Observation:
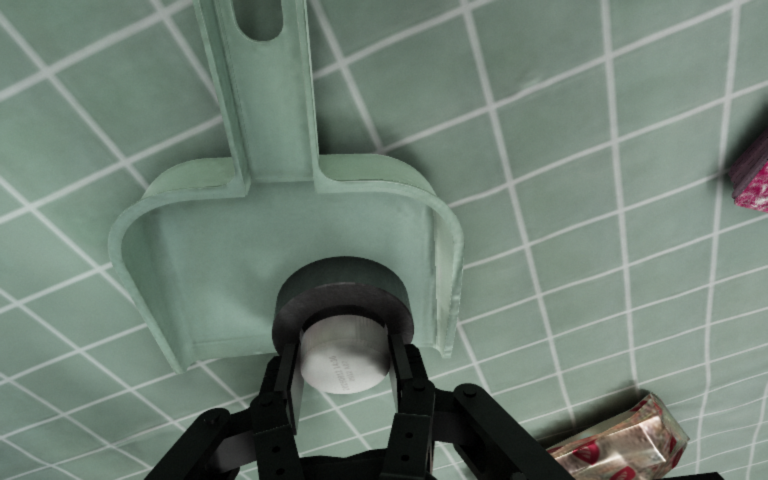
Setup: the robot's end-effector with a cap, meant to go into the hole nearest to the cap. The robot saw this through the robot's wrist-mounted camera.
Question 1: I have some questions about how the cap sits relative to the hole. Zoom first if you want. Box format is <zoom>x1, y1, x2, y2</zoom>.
<zoom>280, 250, 430, 400</zoom>
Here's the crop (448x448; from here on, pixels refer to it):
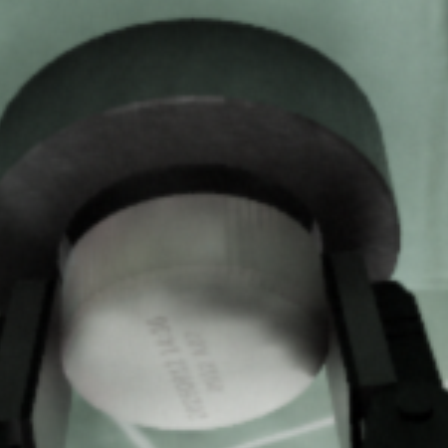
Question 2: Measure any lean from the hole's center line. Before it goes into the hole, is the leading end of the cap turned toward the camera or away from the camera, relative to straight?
toward
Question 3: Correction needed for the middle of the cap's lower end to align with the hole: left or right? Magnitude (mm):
0.3 mm left
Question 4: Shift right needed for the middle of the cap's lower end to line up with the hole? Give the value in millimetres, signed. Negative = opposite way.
-0.3
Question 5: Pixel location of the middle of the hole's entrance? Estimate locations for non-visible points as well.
(191, 259)
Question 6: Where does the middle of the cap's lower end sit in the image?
(194, 276)
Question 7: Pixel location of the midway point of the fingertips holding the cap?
(194, 334)
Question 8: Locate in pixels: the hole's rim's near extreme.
(189, 163)
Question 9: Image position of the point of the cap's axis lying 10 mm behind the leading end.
(195, 329)
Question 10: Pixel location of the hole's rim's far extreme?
(194, 344)
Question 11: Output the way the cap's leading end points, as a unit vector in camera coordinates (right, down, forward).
[-0.09, -0.64, 0.76]
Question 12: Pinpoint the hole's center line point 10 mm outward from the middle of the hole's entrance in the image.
(193, 307)
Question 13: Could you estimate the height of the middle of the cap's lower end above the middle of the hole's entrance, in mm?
3.7
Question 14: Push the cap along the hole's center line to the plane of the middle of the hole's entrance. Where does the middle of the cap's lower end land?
(193, 258)
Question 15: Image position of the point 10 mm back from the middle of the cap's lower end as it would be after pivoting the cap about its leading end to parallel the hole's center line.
(195, 325)
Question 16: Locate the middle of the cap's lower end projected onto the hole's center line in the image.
(192, 276)
